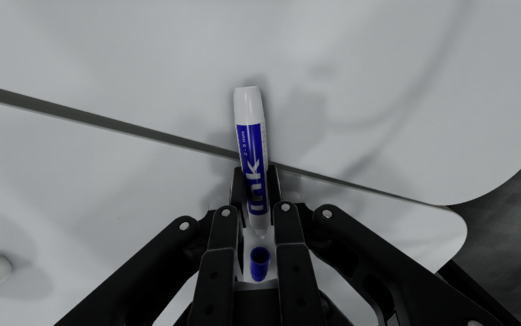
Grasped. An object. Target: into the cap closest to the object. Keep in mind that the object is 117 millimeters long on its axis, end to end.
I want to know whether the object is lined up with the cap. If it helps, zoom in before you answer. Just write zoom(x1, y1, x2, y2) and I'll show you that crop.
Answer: zoom(210, 180, 310, 280)
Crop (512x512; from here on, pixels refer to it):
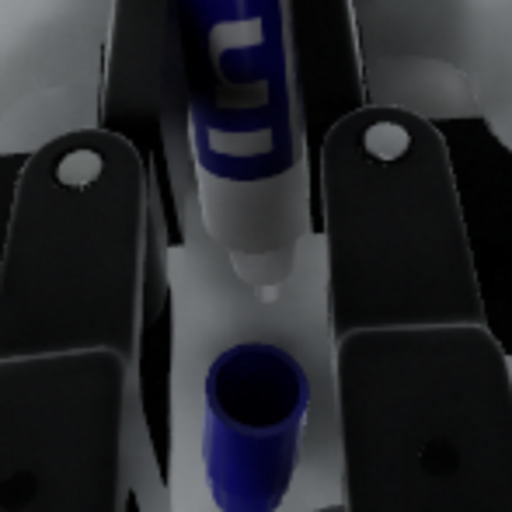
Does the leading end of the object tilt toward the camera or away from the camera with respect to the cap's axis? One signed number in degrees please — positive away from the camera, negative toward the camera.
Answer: 2.7
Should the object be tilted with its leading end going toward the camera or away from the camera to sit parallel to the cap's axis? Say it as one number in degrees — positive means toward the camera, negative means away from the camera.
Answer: 2.7
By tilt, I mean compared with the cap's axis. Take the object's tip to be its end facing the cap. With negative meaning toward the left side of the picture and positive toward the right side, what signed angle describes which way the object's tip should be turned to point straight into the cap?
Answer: -8.7°
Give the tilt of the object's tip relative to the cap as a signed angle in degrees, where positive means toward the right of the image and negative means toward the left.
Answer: +8.7°
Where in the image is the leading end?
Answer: (267, 291)
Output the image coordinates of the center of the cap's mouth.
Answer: (257, 387)
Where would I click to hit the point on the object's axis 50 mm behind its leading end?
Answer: (241, 42)
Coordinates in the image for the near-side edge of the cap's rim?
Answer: (252, 427)
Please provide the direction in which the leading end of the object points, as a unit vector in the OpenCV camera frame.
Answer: [0.08, 0.89, 0.45]
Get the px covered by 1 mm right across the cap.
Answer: 5.7
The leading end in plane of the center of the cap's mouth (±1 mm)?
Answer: no
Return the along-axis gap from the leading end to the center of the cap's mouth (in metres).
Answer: 0.0237 m
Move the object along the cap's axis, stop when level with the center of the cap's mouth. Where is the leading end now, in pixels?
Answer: (256, 389)
